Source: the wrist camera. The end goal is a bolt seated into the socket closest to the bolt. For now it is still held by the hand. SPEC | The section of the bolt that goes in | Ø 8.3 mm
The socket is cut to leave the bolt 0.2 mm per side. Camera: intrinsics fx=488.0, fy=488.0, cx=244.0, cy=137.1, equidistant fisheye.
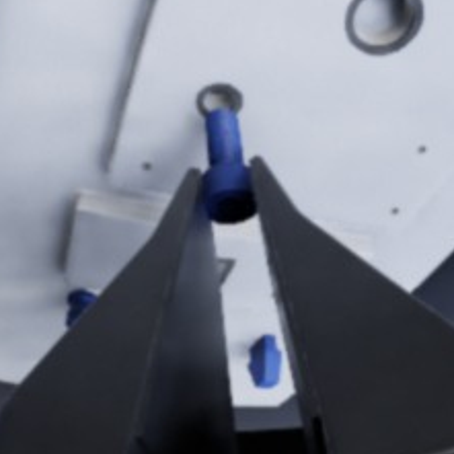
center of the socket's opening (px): (219, 102)
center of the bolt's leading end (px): (221, 120)
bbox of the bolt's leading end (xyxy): [205, 107, 237, 131]
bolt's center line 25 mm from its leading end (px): (230, 196)
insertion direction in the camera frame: [-0.10, -0.65, 0.75]
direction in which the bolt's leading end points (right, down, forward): [-0.11, -0.70, 0.71]
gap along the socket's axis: 0.81 cm
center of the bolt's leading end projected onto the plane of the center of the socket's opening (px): (219, 101)
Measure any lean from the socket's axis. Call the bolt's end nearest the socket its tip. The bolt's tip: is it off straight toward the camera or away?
Toward, by 3.7°.
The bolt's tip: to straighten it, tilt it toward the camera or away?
Away, by 3.7°.
